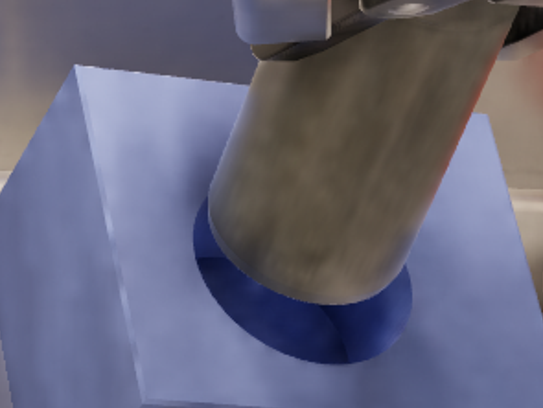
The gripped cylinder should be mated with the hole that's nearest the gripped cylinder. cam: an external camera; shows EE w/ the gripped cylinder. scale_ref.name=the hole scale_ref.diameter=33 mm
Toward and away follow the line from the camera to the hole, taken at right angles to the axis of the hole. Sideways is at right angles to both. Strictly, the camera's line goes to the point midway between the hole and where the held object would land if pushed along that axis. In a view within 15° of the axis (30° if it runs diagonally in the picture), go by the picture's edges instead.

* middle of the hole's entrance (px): (303, 266)
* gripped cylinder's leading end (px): (302, 236)
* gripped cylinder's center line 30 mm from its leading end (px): (371, 73)
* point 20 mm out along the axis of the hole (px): (362, 180)
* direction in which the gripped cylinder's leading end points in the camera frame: [-0.34, 0.70, 0.62]
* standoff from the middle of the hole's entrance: 5.2 mm
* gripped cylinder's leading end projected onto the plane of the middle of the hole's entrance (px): (287, 258)
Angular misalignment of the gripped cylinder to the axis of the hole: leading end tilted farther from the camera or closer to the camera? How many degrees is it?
closer, 6 deg
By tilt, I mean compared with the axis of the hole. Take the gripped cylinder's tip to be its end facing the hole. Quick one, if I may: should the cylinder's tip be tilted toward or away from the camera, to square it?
Away
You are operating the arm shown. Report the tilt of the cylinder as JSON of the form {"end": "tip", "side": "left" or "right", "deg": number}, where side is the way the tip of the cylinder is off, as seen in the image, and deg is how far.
{"end": "tip", "side": "right", "deg": 9}
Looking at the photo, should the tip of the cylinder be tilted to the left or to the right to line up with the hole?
To the left.
